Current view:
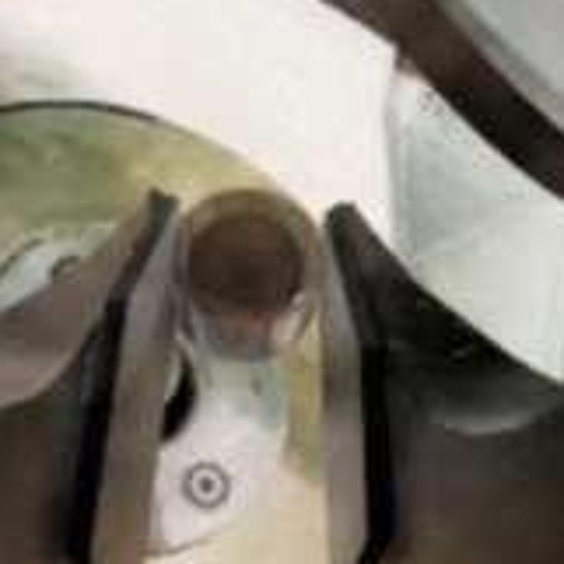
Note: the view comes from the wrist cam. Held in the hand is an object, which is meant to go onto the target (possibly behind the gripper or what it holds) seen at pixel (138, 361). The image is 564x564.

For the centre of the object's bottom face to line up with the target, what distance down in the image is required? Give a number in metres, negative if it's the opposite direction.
0.004
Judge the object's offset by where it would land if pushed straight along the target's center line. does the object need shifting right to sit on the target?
no
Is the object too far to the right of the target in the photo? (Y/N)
Y
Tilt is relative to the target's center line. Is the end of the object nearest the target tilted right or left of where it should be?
right
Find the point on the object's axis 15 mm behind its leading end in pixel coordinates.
[245, 256]
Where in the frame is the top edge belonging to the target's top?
[140, 317]
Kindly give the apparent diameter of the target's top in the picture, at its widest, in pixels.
96 px
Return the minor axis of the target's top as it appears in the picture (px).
84 px
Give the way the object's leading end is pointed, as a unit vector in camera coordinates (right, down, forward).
[-0.02, 0.59, 0.81]
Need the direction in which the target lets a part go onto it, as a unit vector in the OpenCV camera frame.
[-0.44, 0.50, 0.75]
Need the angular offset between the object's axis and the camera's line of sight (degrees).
26 degrees
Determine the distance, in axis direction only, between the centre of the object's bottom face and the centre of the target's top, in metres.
0.028 m
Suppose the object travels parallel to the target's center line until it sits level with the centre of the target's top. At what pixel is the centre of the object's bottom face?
[182, 350]
